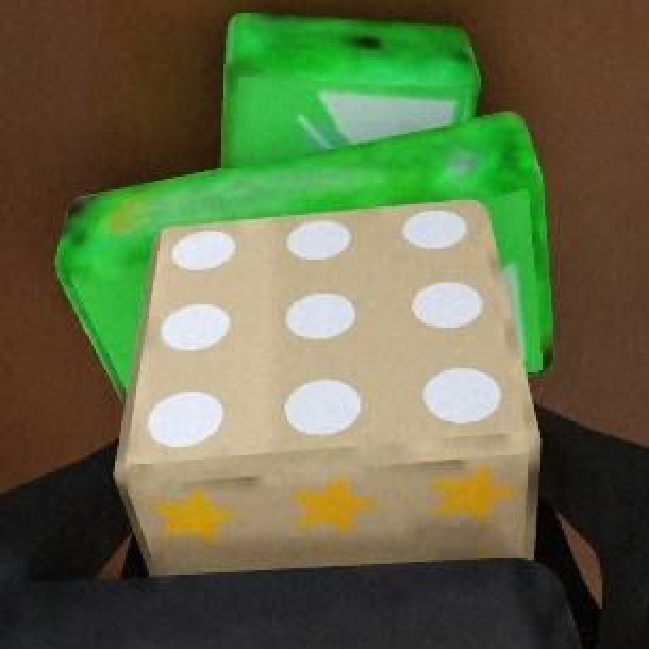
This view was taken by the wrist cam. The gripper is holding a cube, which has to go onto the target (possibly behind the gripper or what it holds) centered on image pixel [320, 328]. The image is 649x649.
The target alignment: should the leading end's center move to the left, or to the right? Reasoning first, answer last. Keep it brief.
Leading end at (333, 330), target at (320, 328)
Gap along the axis ≈ 4.9 mm
Pushed straight on, it lands at (332, 312)
Its miss has a component of 12.6 px to the right
Scale that way ≈ 5.5 px/mm
Offset = 12.6 / 5.5 = 2.3 mm
=> left
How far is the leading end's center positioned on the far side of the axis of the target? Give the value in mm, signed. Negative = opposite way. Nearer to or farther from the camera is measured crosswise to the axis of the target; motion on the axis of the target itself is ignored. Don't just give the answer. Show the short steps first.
Leading end at (333, 330), target at (320, 328)
Gap along the axis ≈ 4.9 mm
Pushed straight on, it lands at (332, 312)
Its miss has a component of 15.1 px nearer to the camera
Scale that way ≈ 4.13 px/mm
Offset = 15.1 / 4.13 = 3.7 mm
=> -3.7
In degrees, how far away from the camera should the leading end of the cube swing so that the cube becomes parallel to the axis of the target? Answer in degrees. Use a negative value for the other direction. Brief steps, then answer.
Leading end at (333, 330)
30 mm back along its center line: (338, 458)
If it were straight, that would be at (341, 458)
The difference has a component of 0.4 px nearer to the camera
At about 4.23 px/mm, that's 0.4 / 4.23 = 0.1 mm
Its back end leans asin(0.1 / 30) = 0° that way
=> 0
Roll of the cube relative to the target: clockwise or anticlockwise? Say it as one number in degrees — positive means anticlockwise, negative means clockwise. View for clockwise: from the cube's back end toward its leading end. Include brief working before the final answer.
Across its leading end, its midline runs from (186, 343) to (482, 317)
Matched to the target, that would run from (190, 355) to (481, 305)
So it's rolled about 6° clockwise
=> -6
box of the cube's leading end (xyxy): [155, 193, 483, 442]
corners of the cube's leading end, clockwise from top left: (155, 223), (483, 193), (481, 419), (212, 442)
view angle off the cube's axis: 42 deg
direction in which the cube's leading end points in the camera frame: [-0.03, -0.68, 0.73]
